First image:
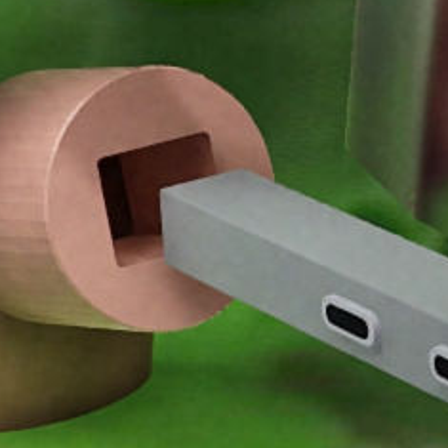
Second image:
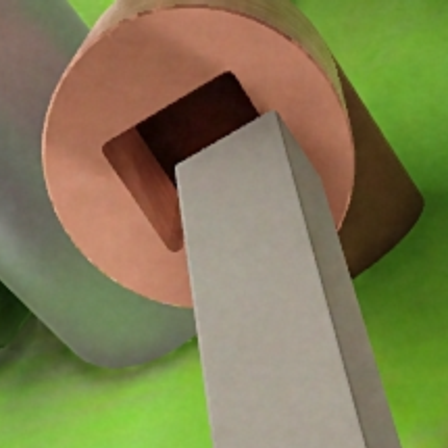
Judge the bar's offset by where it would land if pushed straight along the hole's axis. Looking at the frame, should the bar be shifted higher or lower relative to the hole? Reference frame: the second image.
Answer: Higher
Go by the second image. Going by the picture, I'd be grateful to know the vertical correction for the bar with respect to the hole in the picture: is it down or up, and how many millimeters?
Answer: Up, 0.8 mm
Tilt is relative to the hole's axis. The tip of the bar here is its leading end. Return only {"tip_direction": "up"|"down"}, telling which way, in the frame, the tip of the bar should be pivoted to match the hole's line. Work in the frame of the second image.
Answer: {"tip_direction": "down"}
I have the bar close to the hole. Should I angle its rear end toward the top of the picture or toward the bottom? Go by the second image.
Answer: Top
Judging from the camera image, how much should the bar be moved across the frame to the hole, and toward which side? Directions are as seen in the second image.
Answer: 6.0 mm toward the left
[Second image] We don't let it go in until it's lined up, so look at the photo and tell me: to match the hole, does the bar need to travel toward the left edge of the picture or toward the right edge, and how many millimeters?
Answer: Toward the left edge, 6.0 mm
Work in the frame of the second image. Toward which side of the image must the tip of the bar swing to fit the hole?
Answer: Right
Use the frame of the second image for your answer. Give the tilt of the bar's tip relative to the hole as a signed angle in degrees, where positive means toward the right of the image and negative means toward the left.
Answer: -5°
